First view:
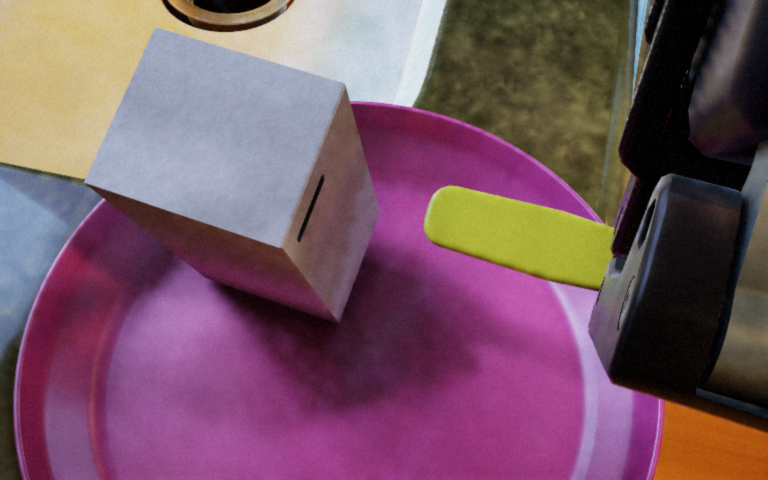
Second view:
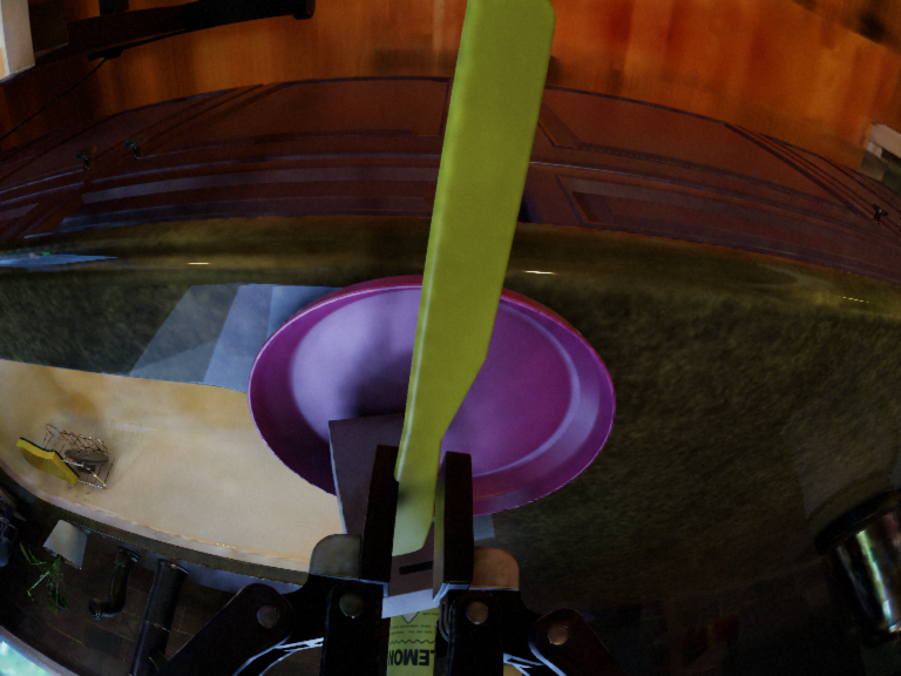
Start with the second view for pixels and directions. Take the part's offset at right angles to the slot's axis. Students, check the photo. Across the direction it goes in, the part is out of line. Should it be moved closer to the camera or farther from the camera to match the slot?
Farther

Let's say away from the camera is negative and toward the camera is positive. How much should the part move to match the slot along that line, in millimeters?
-3.5 mm

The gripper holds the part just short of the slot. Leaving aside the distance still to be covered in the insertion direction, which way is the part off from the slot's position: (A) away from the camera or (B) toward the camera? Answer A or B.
B

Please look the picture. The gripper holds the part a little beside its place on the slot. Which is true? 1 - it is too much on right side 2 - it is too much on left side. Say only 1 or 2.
2

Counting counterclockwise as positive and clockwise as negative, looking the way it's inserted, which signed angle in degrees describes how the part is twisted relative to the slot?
2°

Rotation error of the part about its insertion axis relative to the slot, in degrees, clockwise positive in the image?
-2

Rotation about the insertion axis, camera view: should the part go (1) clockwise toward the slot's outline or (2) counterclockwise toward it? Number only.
1
